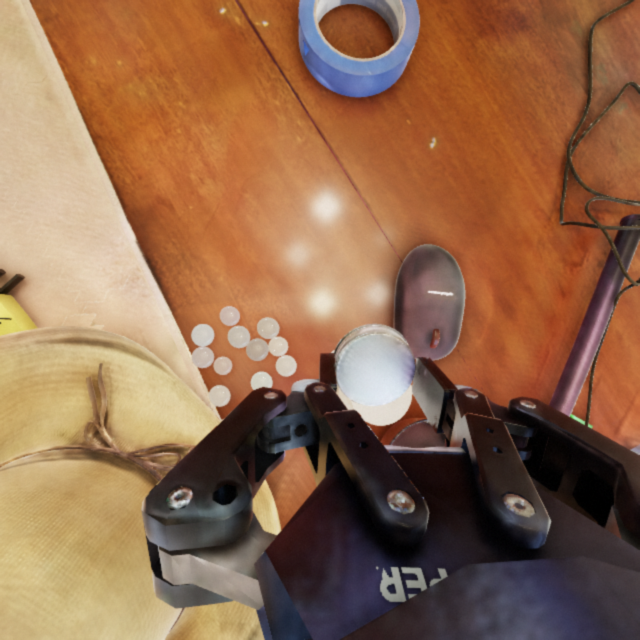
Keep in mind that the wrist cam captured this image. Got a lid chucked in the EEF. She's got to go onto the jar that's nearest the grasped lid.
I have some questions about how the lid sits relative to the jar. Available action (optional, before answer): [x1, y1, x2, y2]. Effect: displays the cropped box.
[250, 220, 470, 440]
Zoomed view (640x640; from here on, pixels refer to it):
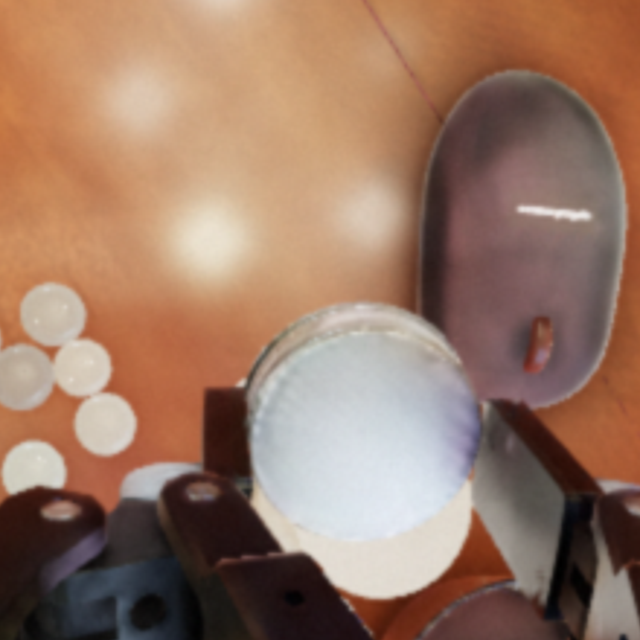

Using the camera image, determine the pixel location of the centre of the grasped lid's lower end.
[353, 411]

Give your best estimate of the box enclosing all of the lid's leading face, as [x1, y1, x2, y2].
[239, 301, 467, 513]

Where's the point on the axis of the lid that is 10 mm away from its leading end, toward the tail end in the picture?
[363, 436]

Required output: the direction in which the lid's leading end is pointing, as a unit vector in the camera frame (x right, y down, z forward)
[-0.02, -0.31, 0.95]

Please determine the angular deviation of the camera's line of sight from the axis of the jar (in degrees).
19.4°

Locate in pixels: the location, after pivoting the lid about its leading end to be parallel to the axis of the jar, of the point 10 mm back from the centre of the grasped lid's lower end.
[367, 417]

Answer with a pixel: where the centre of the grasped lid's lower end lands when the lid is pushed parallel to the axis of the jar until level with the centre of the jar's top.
[337, 404]

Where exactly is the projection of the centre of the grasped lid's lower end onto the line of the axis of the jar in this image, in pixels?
[402, 519]

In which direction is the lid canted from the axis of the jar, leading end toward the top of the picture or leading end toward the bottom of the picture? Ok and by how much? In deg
Up, 19.3°

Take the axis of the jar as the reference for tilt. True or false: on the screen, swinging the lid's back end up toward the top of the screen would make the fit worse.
False

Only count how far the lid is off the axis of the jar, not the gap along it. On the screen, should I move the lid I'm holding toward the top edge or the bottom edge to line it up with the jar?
bottom

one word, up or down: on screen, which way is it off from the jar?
up

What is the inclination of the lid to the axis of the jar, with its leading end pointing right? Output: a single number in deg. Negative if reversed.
3.2
